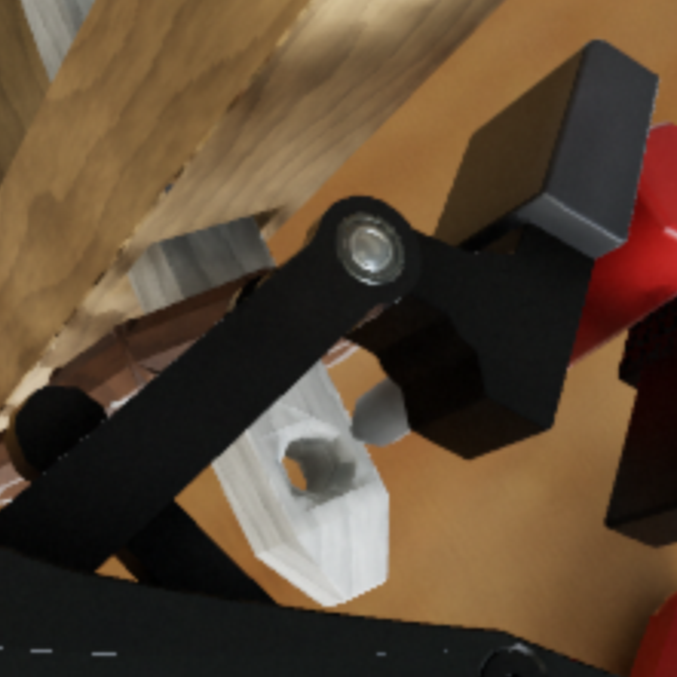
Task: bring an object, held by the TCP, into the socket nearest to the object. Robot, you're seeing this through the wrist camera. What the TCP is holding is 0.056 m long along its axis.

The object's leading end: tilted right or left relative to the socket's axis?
Left

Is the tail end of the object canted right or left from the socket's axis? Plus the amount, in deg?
4 deg right

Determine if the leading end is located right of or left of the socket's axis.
Right

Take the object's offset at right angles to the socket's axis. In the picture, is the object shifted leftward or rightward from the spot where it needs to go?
It's shifted rightward.

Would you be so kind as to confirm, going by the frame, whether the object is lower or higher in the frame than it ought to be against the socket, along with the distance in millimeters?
Higher, 3.2 mm

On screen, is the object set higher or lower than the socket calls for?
higher

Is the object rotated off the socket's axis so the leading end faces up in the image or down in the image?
Down

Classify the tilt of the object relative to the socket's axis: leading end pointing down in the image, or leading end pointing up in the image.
Down

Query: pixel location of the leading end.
(359, 432)

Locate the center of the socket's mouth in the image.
(316, 460)

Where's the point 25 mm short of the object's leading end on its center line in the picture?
(486, 342)

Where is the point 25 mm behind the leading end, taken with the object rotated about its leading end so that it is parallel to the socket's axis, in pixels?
(470, 365)

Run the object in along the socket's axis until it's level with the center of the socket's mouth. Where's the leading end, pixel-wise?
(346, 440)

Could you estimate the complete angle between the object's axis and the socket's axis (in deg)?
8
